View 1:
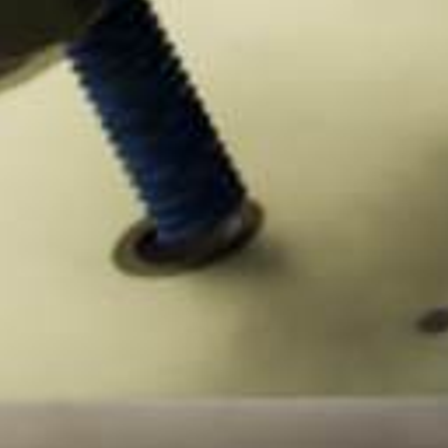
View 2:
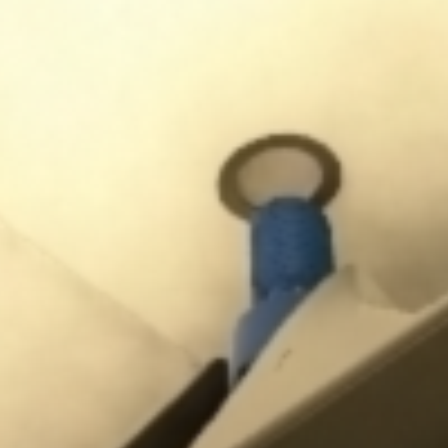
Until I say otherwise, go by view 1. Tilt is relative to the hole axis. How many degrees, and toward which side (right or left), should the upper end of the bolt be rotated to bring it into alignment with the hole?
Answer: 8° to the right
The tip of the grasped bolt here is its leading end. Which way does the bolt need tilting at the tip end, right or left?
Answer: Left
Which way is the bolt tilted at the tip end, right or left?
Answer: Right
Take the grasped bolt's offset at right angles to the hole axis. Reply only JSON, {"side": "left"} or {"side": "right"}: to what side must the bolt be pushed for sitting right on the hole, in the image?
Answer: {"side": "left"}
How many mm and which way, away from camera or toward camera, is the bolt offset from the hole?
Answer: 4 mm toward the camera.
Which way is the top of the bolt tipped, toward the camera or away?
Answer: away
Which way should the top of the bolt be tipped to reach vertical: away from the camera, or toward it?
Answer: toward
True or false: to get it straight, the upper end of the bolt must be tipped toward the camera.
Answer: True
